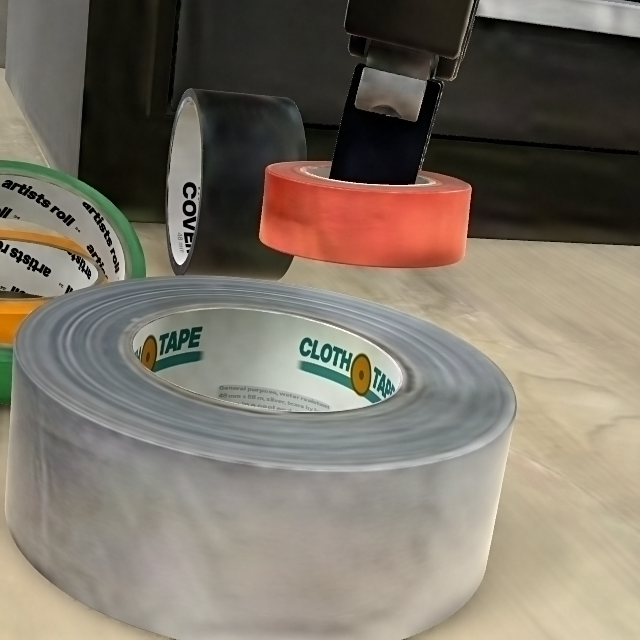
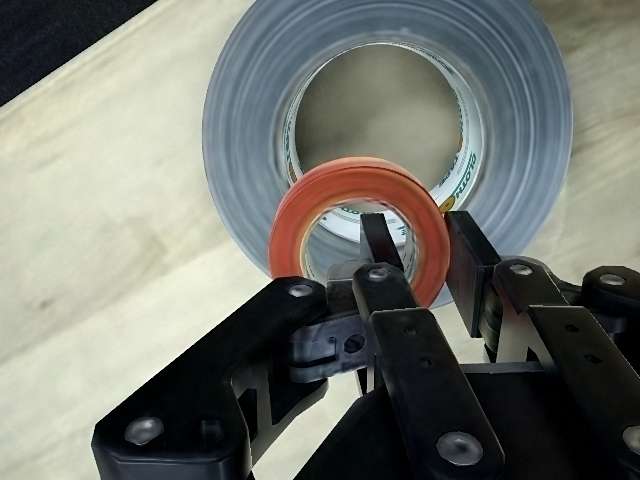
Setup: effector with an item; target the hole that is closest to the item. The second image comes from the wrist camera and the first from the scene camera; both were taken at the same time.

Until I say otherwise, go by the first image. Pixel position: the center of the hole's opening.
[267, 355]
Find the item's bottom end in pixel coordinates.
[361, 246]
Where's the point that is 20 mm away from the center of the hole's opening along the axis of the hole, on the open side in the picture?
[276, 288]
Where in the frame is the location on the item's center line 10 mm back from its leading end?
[364, 208]
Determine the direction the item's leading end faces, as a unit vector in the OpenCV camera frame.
[-0.09, 0.97, 0.25]
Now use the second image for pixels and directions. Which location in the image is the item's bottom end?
[356, 238]
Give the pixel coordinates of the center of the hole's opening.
[381, 148]
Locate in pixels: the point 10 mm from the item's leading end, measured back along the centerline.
[358, 247]
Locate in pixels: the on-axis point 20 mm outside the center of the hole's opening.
[384, 159]
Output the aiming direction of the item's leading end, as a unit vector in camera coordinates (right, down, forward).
[-0.01, -0.28, 0.96]
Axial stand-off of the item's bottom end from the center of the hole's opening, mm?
38.6 mm
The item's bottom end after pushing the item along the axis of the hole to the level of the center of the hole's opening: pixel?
[356, 205]
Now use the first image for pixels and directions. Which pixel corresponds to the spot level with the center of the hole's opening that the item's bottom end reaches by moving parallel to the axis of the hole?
[339, 382]
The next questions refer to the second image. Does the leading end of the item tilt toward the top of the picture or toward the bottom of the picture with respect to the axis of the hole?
Down
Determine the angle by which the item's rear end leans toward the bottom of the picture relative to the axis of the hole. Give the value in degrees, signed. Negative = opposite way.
-4
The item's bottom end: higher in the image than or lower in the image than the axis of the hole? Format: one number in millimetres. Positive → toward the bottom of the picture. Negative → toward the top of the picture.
+22.2
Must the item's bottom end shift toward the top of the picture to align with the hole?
Yes
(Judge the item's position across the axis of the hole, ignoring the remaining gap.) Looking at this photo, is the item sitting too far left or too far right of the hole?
It's sitting too far left.
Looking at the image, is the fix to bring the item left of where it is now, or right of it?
The fix is to bring it right.
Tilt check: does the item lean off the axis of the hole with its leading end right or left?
Left
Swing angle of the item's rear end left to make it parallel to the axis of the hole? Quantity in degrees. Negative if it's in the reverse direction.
+4
